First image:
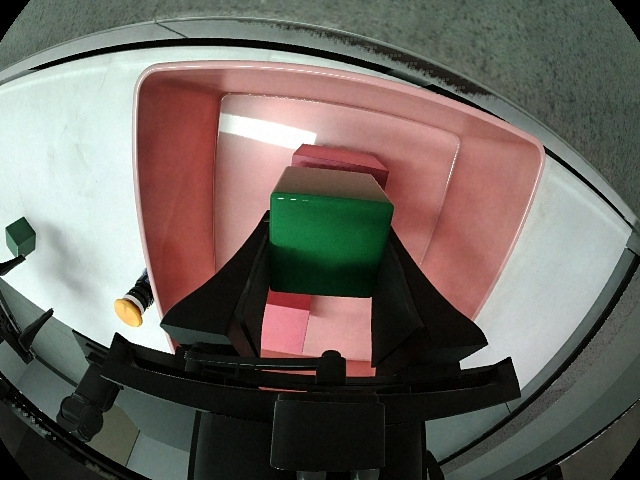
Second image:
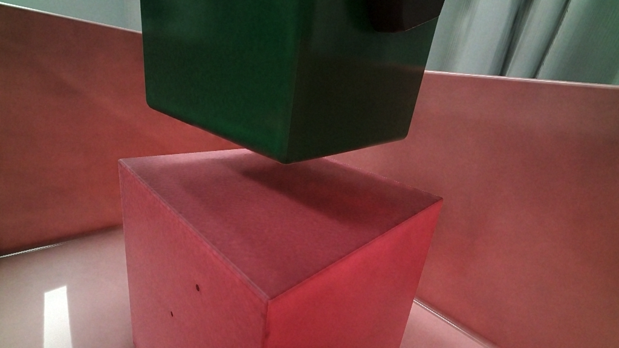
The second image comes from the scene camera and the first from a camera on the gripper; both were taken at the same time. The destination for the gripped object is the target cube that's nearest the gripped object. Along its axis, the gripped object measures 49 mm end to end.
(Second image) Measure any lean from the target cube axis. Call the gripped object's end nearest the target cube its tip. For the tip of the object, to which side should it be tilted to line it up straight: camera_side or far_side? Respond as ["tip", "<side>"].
["tip", "camera_side"]
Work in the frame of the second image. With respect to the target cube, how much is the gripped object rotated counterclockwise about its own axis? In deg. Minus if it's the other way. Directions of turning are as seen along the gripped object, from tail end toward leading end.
4
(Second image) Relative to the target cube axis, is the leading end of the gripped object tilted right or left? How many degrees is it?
0 deg
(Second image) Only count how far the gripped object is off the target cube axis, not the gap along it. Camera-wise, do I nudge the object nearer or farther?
nearer
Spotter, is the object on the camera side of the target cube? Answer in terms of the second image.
No
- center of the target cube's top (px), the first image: [333, 207]
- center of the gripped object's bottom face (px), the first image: [325, 209]
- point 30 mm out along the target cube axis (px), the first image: [334, 226]
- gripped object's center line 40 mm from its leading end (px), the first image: [327, 242]
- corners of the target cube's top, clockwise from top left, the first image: [292, 153], [389, 170], [367, 254], [281, 241]
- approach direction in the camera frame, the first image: [0.02, -0.45, 0.89]
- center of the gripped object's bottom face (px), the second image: [283, 126]
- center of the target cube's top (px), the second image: [286, 177]
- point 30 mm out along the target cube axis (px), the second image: [302, 51]
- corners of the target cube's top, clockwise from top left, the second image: [113, 155], [291, 144], [445, 198], [269, 300]
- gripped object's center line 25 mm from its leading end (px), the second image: [296, 18]
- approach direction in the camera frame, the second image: [-0.14, 0.94, 0.30]
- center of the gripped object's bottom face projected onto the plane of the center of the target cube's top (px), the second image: [278, 170]
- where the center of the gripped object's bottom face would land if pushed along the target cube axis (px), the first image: [325, 202]
